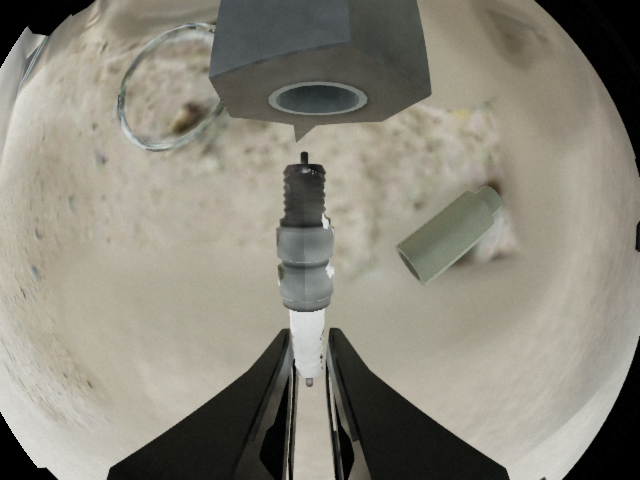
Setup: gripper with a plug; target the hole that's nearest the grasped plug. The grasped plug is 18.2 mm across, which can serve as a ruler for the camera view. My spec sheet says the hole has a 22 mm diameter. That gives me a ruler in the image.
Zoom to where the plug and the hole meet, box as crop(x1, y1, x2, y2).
crop(200, 30, 500, 330)
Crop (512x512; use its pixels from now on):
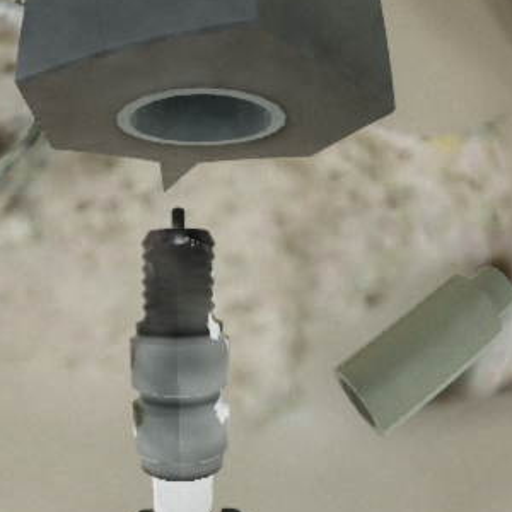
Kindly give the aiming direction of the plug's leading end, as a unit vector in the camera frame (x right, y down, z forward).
[0.00, -0.98, -0.20]
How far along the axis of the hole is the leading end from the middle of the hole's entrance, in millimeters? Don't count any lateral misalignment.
12.1 mm
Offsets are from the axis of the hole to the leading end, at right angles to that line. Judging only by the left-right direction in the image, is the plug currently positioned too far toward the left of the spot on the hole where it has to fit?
Yes
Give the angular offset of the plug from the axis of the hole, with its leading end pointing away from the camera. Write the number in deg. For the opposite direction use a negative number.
0
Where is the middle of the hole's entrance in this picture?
(201, 121)
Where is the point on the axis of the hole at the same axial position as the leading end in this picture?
(201, 195)
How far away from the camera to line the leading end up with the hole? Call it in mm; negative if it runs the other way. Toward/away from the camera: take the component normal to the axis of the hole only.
-11.6
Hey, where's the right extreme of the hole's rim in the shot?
(271, 123)
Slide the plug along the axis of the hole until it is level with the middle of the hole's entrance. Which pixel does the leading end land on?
(177, 143)
